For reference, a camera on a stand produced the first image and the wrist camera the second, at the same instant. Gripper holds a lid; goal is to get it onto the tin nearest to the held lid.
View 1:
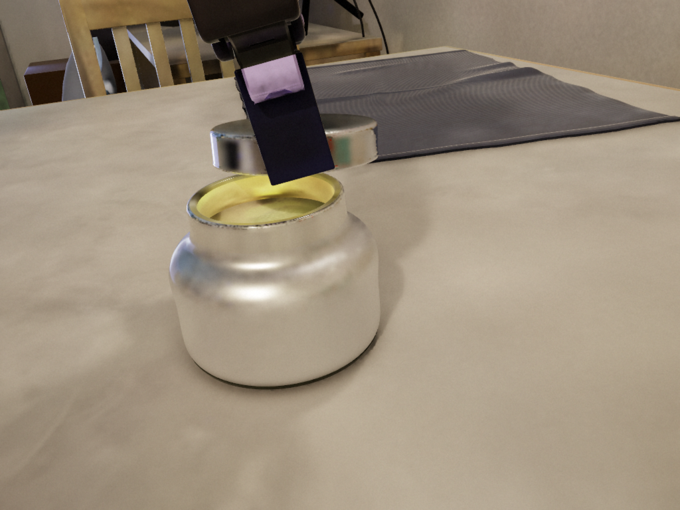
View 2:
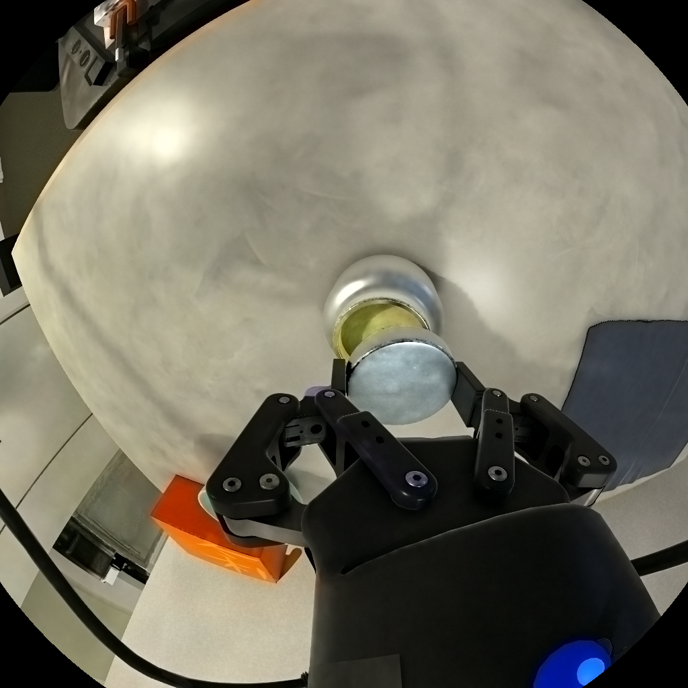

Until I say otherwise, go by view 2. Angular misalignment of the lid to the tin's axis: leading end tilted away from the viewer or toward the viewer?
toward
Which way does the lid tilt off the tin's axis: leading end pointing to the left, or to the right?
left
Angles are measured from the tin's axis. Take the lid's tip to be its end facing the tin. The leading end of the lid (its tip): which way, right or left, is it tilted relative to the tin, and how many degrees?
Left, 7°
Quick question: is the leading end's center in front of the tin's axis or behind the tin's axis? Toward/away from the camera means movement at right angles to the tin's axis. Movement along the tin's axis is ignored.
behind
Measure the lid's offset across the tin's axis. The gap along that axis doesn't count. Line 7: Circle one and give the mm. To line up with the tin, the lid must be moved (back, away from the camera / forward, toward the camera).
Forward, toward the camera, 13.8 mm
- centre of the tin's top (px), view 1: (265, 193)
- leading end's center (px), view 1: (296, 158)
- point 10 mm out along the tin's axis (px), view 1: (262, 168)
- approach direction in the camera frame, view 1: [0.07, 0.89, 0.46]
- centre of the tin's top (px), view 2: (382, 345)
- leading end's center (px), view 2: (400, 373)
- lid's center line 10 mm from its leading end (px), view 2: (402, 384)
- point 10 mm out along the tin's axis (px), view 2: (381, 354)
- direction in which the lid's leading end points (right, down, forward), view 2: [0.02, -0.54, 0.84]
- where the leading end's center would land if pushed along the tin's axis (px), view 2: (400, 364)
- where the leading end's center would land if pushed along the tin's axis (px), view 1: (298, 179)
